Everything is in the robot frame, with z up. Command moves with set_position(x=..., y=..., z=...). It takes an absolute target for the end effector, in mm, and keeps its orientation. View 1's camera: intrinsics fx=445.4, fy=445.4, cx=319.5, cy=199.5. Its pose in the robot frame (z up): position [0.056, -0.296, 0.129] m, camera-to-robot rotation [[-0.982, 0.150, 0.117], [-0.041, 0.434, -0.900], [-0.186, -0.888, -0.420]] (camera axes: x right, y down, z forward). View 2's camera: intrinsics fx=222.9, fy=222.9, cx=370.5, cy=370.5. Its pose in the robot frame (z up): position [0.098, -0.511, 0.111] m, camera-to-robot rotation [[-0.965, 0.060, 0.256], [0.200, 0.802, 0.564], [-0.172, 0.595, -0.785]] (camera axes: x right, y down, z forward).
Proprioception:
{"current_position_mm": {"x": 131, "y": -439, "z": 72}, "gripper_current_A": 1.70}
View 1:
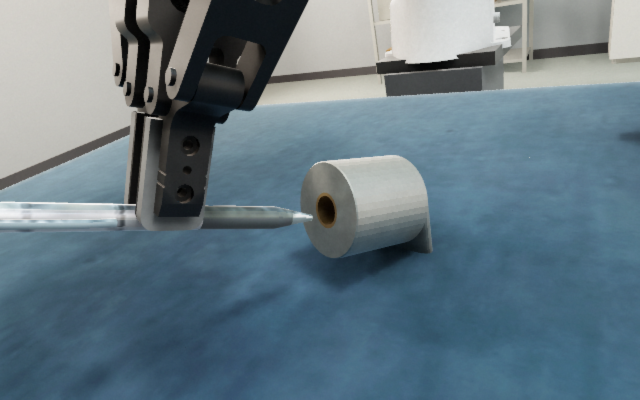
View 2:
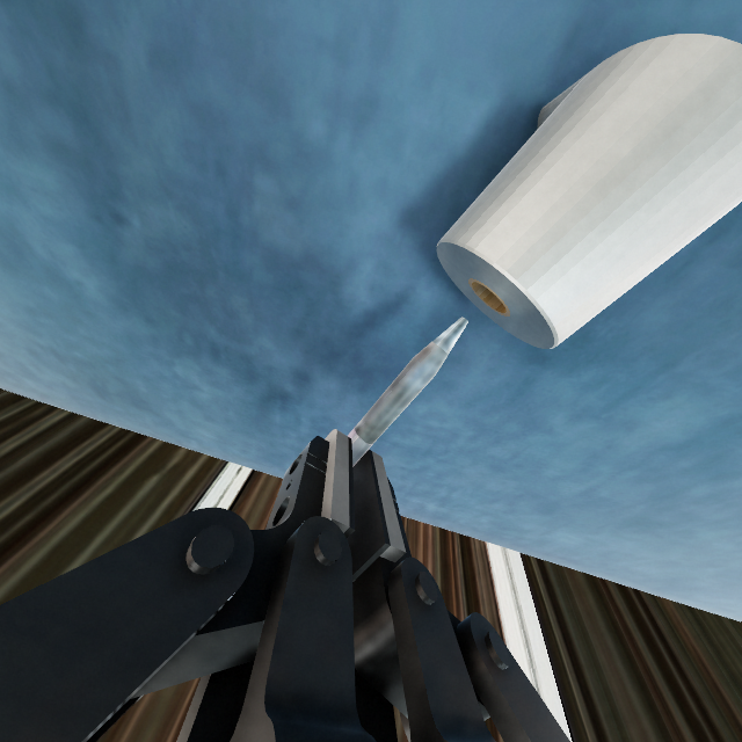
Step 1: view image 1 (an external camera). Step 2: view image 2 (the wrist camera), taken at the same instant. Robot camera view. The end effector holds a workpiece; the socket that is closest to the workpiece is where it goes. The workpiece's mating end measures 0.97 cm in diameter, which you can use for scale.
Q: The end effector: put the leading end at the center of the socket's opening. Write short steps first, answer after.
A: Now at {"x": 131, "y": -439, "z": 72}
Move by {"x": -7, "y": -6, "z": -1}
x: 131 - 7 = 124
y: -439 - 6 = -445
z: 72 - 1 = 71
Final answer: set_position(x=124, y=-445, z=71)
